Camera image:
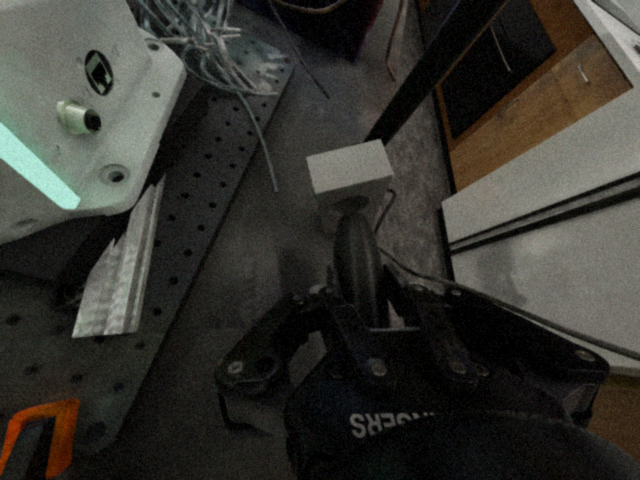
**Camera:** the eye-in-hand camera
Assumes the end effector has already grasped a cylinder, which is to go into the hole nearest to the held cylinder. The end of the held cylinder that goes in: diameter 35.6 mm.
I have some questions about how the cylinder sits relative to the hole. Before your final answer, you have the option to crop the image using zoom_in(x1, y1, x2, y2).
zoom_in(270, 120, 490, 340)
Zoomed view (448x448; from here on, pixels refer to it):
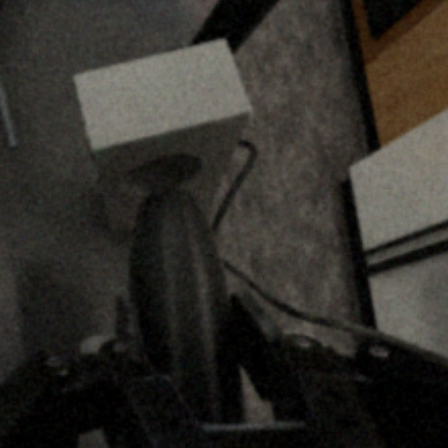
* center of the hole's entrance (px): (161, 176)
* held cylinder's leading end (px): (168, 201)
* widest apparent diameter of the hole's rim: 87 px
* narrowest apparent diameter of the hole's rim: 34 px
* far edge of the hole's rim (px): (165, 191)
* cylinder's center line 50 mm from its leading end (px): (180, 317)
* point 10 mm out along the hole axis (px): (167, 197)
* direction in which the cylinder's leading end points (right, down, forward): [-0.04, -0.93, 0.36]
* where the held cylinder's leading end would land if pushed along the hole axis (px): (161, 176)
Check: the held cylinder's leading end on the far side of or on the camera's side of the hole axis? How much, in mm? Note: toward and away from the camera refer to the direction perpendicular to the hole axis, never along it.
Can't tell exactly from this view: somewhere between 7 mm to the camera's side and 3 mm to the far side. A closer look or another angle would help.
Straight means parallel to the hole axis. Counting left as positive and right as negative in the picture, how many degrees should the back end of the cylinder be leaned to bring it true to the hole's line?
-9.1°
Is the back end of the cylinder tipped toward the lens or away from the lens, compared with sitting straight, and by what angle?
Toward the lens, 6.4°
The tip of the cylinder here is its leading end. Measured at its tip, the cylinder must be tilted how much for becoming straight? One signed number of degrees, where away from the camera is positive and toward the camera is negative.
-6.4°
